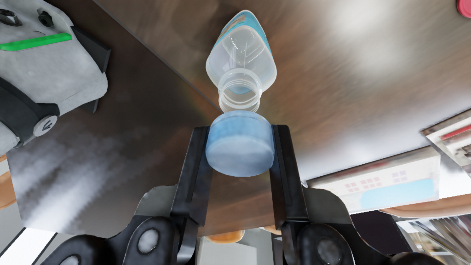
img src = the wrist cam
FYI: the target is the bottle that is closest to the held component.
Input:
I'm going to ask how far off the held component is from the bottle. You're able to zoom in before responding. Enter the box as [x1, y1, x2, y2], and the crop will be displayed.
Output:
[190, 60, 330, 200]
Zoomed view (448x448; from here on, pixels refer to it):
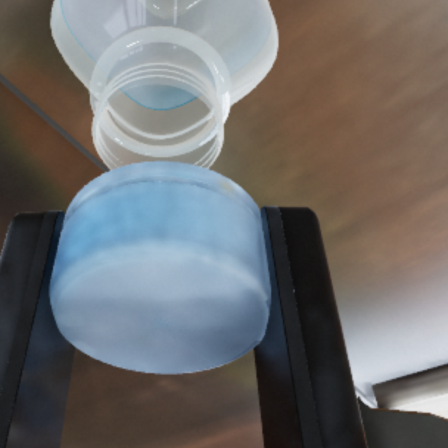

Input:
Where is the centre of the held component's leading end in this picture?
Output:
[163, 237]

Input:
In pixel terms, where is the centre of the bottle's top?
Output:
[157, 139]

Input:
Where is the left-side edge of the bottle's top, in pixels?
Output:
[91, 135]

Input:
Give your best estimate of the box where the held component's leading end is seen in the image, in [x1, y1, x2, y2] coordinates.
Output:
[64, 159, 265, 296]

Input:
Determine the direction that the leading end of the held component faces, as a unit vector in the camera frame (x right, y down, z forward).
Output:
[0.06, -0.72, 0.69]

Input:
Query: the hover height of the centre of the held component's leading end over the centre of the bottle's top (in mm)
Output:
30.3

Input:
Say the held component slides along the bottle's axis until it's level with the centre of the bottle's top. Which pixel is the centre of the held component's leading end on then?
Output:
[168, 129]

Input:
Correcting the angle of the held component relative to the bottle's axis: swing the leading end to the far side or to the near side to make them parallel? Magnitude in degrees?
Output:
1 degree to the far side

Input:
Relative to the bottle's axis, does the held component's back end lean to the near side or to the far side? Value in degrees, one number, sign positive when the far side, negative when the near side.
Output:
1

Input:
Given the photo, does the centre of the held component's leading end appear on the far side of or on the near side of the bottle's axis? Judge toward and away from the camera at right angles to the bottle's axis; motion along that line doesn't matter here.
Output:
near side
